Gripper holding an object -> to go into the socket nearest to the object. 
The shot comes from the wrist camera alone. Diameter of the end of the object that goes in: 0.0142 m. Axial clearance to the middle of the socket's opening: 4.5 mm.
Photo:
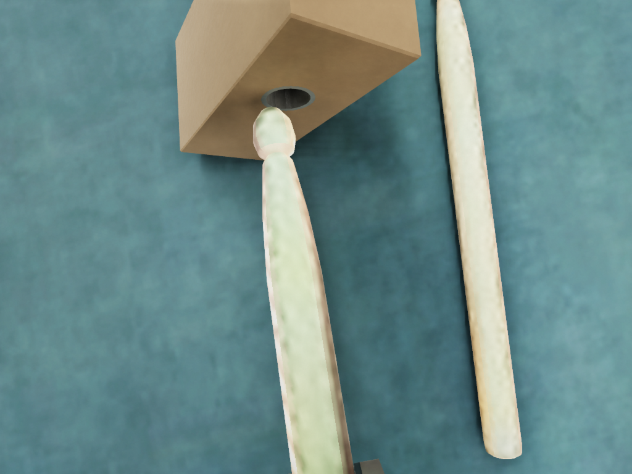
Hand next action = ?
Tilt the object's rear end 4° left and 10° away from the camera, pivoting on its leading end. Shift the object 6.4 mm right and 3.2 mm away from the camera. Then push it straight in.
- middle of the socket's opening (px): (288, 99)
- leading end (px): (269, 108)
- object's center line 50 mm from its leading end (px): (291, 253)
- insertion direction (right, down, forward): [-0.08, -0.99, 0.11]
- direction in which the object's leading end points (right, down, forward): [-0.16, -0.95, 0.27]
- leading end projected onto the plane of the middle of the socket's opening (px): (269, 95)
